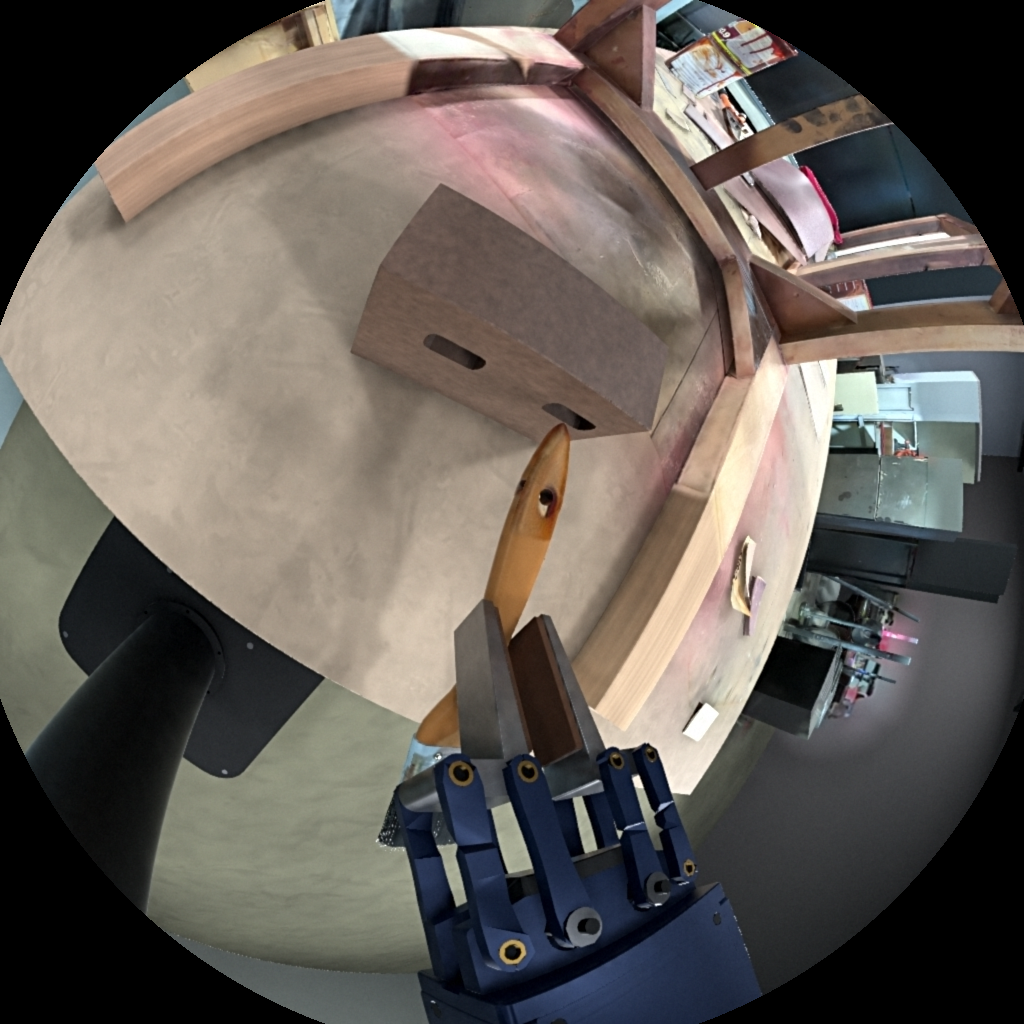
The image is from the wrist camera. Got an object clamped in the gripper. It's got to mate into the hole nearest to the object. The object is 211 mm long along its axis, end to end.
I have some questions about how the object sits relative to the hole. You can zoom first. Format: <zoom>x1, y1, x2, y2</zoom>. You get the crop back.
<zoom>460, 390, 720, 650</zoom>
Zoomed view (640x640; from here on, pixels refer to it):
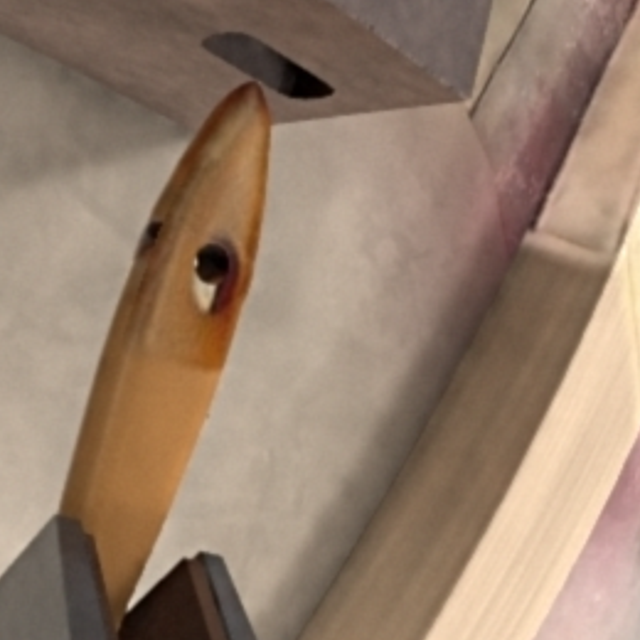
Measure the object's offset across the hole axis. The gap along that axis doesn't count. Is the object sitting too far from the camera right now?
No
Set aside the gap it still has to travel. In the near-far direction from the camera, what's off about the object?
It's too near the camera.
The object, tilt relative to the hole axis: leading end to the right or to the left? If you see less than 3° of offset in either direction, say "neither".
neither
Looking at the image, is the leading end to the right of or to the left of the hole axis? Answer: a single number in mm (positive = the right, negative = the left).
-1.7
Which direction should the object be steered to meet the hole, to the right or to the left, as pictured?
It should be steered to the right.
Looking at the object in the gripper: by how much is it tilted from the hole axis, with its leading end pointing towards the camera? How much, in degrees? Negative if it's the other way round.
0
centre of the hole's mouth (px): (268, 67)
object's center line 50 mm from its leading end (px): (159, 371)
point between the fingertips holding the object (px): (108, 593)
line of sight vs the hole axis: 68°
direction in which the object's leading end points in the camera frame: [0.32, -0.94, 0.10]
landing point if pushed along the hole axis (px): (263, 49)
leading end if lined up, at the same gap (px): (258, 99)
